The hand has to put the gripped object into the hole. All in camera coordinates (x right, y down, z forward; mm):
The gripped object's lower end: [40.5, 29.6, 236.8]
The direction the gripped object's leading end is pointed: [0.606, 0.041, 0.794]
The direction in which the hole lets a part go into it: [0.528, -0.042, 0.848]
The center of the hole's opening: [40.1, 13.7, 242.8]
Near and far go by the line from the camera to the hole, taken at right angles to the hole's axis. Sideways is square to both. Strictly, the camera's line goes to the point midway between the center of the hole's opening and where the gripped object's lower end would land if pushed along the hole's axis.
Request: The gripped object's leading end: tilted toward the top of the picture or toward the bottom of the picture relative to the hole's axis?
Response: Down
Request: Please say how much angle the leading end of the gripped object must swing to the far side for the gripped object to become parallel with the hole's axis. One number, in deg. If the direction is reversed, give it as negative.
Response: 3.7
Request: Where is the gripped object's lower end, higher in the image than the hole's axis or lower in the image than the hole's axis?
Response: Lower
